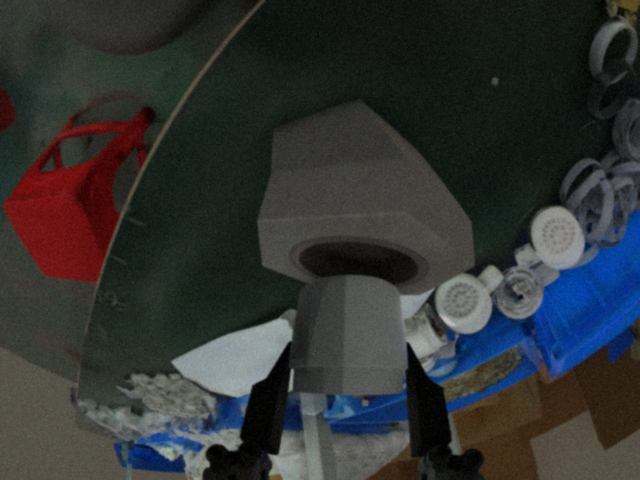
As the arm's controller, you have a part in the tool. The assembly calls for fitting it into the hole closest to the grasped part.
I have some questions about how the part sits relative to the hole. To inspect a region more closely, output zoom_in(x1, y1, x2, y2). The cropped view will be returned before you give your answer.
zoom_in(240, 180, 540, 480)
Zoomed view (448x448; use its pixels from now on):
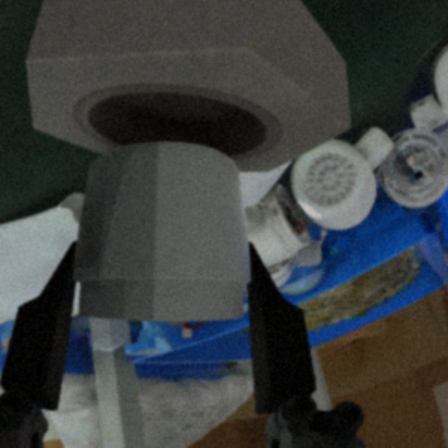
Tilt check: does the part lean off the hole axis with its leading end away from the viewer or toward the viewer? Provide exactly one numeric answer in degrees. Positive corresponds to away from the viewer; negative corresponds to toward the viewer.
4
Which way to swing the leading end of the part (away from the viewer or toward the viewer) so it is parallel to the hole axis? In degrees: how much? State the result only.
4° toward
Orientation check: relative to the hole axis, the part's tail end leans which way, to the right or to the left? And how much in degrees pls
6° right
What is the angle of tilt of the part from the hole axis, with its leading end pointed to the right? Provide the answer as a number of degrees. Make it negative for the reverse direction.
-6
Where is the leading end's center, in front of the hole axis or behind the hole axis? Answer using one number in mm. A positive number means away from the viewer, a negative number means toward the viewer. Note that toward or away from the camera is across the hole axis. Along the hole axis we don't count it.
22.9
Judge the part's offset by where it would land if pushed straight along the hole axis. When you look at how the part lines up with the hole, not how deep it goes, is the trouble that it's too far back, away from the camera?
Yes
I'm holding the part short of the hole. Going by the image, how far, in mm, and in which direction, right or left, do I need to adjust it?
3.0 mm, right
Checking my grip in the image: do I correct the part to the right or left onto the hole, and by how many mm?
Right, 3.0 mm
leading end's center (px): (163, 166)
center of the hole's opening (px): (176, 131)
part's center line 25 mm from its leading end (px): (162, 232)
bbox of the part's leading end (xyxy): [94, 138, 233, 186]
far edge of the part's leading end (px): (162, 186)
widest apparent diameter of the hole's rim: 180 px
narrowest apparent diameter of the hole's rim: 64 px
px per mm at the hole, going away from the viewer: 1.1
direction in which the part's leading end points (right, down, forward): [0.05, -0.87, 0.49]
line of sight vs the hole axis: 70°
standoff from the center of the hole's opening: 5.6 mm
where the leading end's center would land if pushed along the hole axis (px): (165, 151)
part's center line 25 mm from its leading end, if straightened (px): (154, 233)
